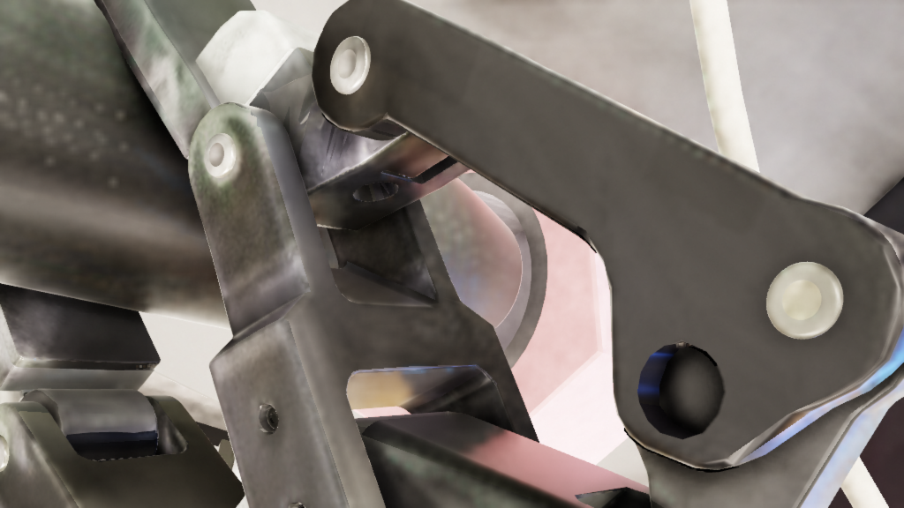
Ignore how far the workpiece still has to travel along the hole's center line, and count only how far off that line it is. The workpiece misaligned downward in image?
No
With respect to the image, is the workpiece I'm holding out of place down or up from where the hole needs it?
up
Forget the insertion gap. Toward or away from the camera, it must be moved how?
Away from the camera
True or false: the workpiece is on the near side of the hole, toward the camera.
True
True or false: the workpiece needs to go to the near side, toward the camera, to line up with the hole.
False
